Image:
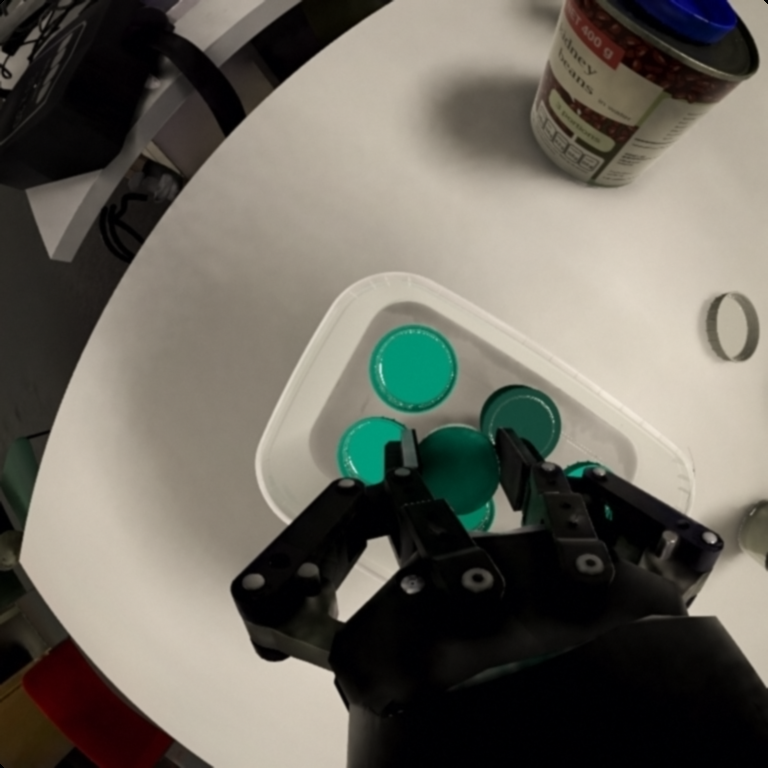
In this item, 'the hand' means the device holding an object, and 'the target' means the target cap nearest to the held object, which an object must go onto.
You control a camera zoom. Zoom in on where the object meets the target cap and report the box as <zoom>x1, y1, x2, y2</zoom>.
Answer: <zoom>300, 340, 590, 630</zoom>
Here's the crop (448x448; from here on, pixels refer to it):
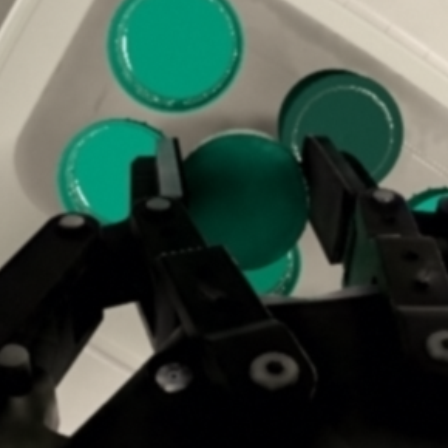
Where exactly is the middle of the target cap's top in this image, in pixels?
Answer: (238, 268)
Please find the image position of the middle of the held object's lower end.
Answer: (240, 197)
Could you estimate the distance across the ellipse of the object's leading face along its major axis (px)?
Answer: 136 px
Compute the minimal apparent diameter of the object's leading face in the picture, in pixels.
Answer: 133 px
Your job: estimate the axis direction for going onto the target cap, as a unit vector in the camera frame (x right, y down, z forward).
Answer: [0.17, -0.10, 0.98]
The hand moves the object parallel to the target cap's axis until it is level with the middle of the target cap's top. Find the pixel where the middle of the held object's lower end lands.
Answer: (240, 193)
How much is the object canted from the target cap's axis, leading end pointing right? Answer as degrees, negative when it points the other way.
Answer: +1
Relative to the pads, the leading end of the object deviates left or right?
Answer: right
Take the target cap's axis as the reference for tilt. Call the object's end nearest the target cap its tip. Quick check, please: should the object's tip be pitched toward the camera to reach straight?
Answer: Yes
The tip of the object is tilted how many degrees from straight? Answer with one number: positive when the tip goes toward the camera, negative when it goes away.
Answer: -8°
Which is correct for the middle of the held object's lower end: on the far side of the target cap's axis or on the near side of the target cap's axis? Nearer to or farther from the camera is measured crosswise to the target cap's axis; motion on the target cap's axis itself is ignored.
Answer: near side
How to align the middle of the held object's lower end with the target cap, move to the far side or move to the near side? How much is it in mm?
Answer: far side, 25.9 mm
